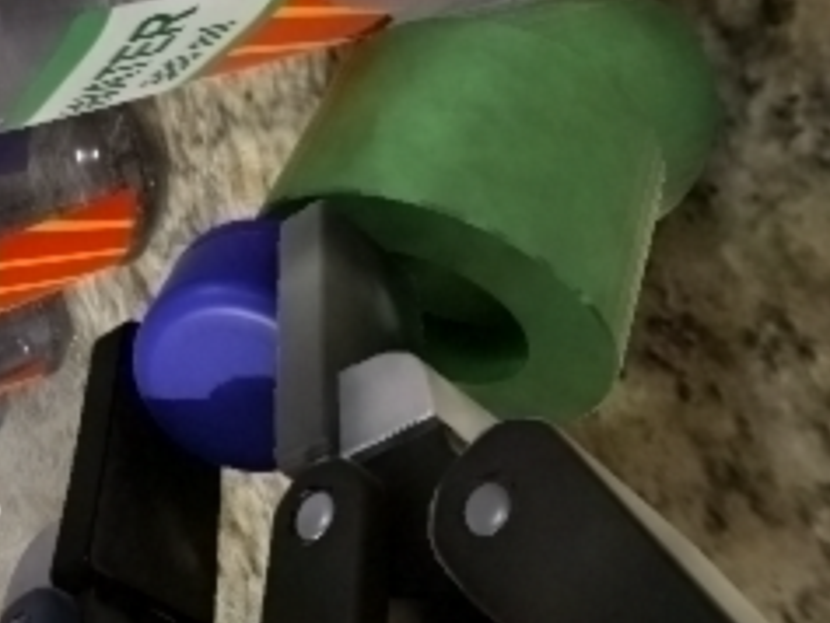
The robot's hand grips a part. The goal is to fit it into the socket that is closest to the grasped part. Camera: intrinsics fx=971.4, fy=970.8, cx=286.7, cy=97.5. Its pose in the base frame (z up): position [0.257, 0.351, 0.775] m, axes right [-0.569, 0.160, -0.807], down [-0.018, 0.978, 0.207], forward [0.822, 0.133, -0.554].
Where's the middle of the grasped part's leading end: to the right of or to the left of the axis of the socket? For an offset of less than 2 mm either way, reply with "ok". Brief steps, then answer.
Leading end at (270, 310), socket at (419, 320)
Gap along the axis ≈ 9.5 mm
Pushed straight in, it lands at (296, 259)
Its miss has a component of 136.9 px left
Scale that way ≈ 6.69 px/mm
Offset = 136.9 / 6.69 = 20.5 mm
Answer: left
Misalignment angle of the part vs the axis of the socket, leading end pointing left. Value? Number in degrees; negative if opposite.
+4
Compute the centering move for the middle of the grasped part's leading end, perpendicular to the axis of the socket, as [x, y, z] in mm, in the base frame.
[-12.6, 11.1, -11.7]
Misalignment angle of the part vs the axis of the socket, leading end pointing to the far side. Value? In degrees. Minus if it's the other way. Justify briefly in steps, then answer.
If it were straight, the part would be seen about 64° from end-on
It's seen about 36° from end-on
Its back end leans 64 - 36 = 28° to the near side, so its leading end points to the far side
Answer: +28
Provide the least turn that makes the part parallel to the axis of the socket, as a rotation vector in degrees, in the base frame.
[-15, 17, -16]
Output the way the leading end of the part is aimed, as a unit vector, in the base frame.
[0.62, -0.19, -0.76]
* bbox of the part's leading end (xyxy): [170, 216, 374, 398]
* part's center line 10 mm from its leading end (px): (252, 351)
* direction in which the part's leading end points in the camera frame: [0.23, -0.36, 0.91]
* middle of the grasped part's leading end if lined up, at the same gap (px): (397, 374)
